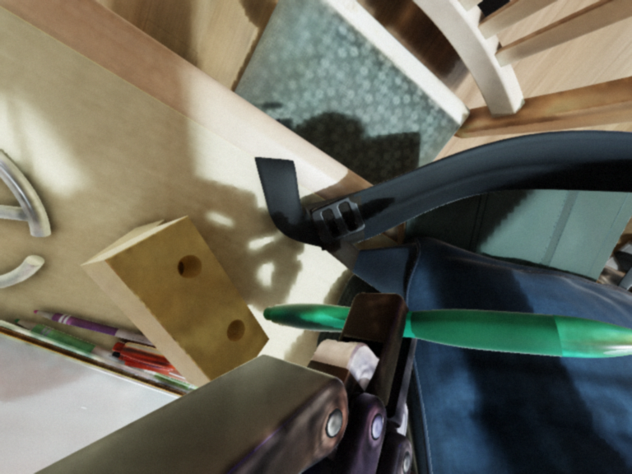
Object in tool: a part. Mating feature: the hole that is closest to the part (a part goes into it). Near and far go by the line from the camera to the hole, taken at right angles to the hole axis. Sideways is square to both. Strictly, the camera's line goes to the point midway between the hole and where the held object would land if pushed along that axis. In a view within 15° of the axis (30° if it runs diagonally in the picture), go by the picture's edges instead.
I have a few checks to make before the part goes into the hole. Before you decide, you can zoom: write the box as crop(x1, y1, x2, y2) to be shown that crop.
crop(210, 250, 350, 390)
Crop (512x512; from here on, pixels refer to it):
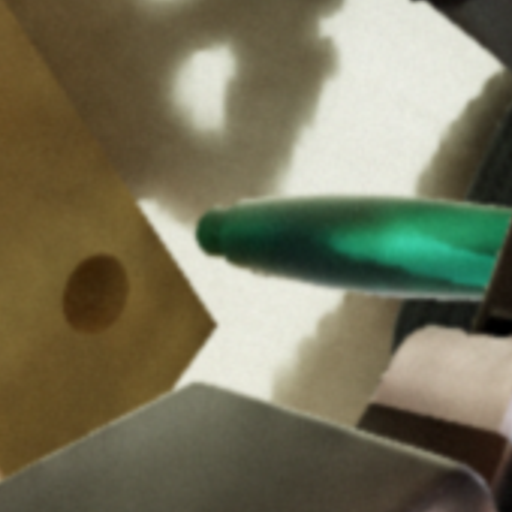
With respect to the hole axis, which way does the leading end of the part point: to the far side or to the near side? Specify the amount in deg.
far side, 3°
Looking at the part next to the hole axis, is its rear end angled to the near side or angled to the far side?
near side
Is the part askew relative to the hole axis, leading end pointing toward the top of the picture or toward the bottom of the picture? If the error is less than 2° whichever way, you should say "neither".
neither
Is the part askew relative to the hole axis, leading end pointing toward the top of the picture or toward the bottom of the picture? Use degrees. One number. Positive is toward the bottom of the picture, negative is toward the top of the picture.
0
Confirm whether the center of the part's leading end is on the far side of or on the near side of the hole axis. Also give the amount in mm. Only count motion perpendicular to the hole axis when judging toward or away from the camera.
far side, 2.3 mm
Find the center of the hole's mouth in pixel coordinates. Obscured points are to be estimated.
(96, 293)
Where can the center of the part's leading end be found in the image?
(210, 231)
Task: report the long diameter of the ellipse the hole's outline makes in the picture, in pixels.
85 px
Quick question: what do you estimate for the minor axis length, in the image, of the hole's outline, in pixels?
62 px
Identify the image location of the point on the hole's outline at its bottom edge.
(87, 335)
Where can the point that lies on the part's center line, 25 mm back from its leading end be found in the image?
(320, 239)
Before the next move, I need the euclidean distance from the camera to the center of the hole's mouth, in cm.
17.0 cm
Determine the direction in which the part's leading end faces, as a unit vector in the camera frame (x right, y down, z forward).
[-0.77, 0.15, 0.62]
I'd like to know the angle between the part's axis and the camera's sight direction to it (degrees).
40°
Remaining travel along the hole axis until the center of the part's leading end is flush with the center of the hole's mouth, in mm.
22.9 mm
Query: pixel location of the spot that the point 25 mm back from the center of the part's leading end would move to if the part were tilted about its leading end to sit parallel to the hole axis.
(326, 241)
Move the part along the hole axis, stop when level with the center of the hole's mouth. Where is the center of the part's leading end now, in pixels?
(123, 223)
